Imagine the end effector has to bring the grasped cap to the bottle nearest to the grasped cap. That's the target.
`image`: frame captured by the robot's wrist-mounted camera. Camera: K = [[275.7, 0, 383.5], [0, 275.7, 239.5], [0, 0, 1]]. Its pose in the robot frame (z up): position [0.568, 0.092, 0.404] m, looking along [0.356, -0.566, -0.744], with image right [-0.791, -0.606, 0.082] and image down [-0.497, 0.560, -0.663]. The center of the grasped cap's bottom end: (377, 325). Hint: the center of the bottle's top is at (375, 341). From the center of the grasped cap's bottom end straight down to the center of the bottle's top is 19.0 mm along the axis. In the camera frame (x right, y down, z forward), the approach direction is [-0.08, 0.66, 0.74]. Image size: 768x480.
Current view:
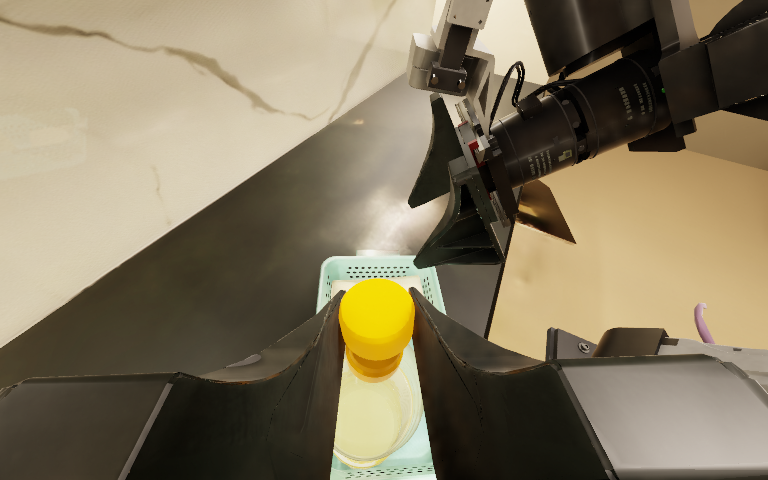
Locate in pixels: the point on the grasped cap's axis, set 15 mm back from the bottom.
(376, 306)
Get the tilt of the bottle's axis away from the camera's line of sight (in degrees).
22 deg
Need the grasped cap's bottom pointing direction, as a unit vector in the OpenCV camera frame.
[0.02, 0.75, 0.66]
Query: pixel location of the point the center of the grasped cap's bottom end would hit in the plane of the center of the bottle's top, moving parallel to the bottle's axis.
(375, 341)
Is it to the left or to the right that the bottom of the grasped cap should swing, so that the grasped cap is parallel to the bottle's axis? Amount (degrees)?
left, 7 deg
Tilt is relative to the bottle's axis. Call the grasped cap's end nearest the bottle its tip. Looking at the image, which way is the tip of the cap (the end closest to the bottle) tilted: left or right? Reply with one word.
right
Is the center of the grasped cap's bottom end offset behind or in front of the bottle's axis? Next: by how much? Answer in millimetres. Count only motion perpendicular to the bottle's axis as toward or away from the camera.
in front, 0.2 mm
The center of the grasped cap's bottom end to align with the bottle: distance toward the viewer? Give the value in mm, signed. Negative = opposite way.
-0.2
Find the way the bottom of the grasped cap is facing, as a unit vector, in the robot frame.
[-0.15, 0.03, -0.99]
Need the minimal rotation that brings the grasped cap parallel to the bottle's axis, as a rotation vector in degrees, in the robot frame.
[-2, -9, 0]
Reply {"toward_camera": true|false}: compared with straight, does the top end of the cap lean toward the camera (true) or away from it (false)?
{"toward_camera": false}
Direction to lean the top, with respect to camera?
Toward the camera.
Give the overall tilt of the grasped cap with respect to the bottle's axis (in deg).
9 deg
